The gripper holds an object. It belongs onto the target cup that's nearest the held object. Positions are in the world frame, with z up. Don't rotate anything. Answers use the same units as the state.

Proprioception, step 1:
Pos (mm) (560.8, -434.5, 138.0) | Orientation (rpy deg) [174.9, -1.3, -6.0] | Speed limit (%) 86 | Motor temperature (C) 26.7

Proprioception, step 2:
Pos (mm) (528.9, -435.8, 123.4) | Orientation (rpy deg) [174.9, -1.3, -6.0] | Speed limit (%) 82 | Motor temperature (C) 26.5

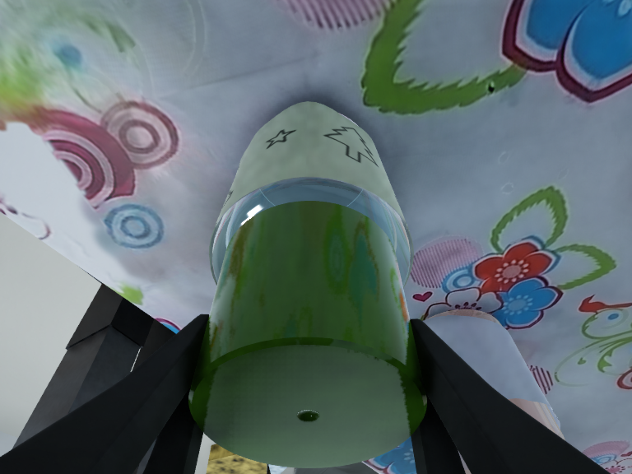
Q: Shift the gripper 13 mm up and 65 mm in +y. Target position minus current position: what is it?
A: (0.0, 65.0, 13.0)
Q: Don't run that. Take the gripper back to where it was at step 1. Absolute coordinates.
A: (560.8, -434.5, 138.0)
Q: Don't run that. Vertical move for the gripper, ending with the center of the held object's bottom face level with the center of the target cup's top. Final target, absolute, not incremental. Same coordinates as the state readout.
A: (528.9, -435.8, 115.8)
